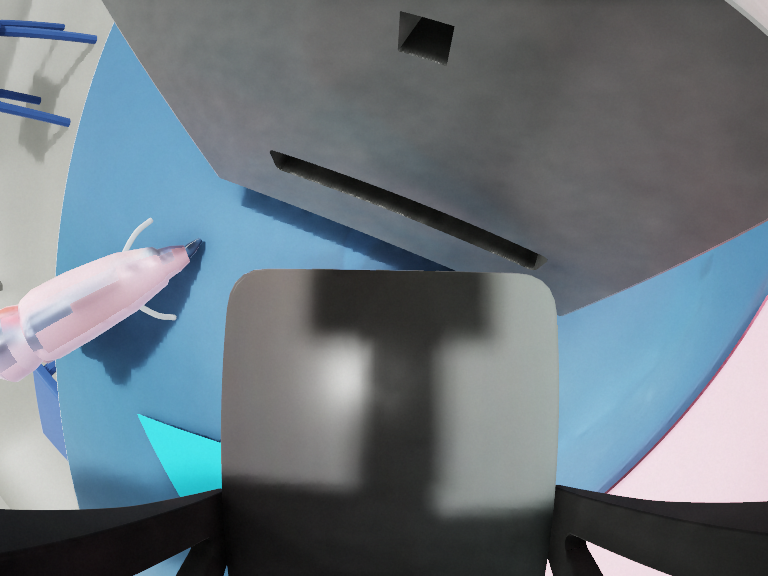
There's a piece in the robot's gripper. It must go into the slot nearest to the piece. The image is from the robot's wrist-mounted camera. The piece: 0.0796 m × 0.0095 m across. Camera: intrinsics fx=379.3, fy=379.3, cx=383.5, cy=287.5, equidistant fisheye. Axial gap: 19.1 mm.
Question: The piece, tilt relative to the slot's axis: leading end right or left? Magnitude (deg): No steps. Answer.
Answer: left, 22°
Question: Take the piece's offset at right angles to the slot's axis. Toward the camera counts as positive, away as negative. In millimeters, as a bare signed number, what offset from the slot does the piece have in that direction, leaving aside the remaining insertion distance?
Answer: 4.0
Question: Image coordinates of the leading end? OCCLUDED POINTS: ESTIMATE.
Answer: [393, 273]
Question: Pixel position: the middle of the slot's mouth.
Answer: [402, 206]
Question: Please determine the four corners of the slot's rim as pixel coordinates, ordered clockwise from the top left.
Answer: [268, 148], [550, 259], [534, 271], [277, 169]
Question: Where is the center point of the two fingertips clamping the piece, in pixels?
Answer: [387, 521]
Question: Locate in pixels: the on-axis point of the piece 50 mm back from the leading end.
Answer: [389, 483]
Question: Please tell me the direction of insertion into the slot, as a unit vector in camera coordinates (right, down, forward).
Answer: [0.40, -0.89, 0.23]
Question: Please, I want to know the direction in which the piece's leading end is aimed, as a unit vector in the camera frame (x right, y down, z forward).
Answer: [0.02, -0.97, 0.22]
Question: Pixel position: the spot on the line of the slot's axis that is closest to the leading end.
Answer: [373, 269]
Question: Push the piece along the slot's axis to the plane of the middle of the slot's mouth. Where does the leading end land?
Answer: [422, 208]
